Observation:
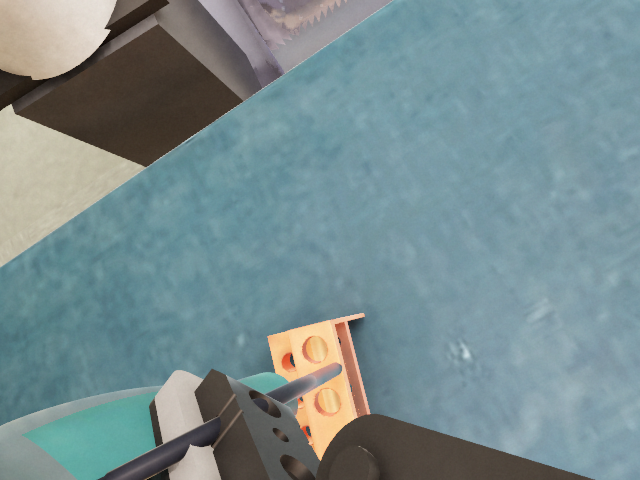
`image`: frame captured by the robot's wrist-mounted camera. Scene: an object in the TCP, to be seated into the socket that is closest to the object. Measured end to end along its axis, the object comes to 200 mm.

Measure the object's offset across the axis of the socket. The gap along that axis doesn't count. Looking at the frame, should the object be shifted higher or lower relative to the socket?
Higher
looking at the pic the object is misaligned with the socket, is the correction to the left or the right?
to the left
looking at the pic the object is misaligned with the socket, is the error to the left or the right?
to the right
